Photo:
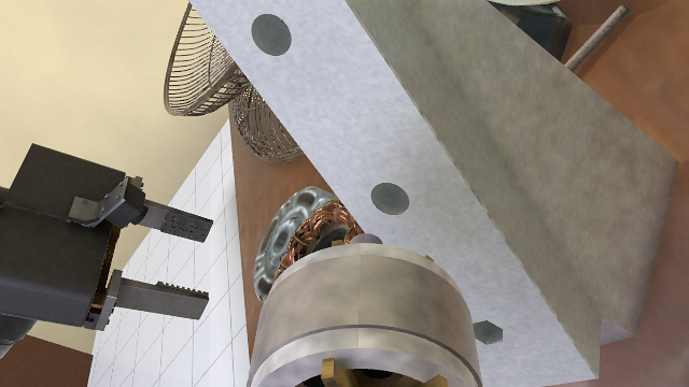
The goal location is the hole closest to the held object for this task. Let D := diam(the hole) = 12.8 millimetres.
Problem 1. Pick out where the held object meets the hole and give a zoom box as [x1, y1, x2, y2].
[270, 140, 480, 350]
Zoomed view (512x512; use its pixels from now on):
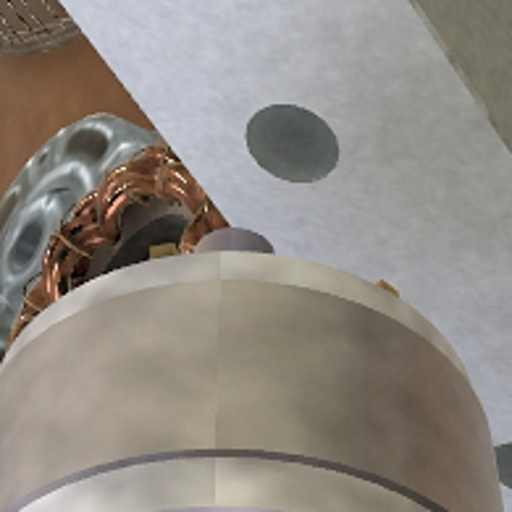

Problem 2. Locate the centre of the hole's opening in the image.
[291, 144]

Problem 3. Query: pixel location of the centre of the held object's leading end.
[233, 259]

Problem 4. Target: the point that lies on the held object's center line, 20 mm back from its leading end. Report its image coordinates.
[232, 383]

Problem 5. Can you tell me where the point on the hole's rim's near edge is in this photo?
[309, 109]

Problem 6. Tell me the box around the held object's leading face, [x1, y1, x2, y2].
[191, 227, 276, 290]

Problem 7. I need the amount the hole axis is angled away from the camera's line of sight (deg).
40

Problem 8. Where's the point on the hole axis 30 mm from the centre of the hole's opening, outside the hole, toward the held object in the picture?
[219, 291]

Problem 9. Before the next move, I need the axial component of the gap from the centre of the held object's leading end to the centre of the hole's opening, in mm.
27

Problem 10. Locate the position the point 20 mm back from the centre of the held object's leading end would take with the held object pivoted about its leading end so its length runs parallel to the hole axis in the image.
[176, 376]

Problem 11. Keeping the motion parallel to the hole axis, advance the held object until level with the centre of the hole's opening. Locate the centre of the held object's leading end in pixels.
[298, 129]

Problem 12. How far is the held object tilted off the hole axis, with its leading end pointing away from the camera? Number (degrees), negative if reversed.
6

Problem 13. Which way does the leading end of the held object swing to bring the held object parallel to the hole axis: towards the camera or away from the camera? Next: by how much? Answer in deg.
6° towards

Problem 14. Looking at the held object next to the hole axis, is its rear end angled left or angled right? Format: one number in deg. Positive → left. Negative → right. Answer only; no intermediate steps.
-17

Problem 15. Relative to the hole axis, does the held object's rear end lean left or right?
right

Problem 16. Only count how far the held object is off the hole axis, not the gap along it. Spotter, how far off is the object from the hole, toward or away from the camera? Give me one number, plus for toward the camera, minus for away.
+3 mm

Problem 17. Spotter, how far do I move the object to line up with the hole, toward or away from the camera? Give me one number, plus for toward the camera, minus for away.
-3 mm
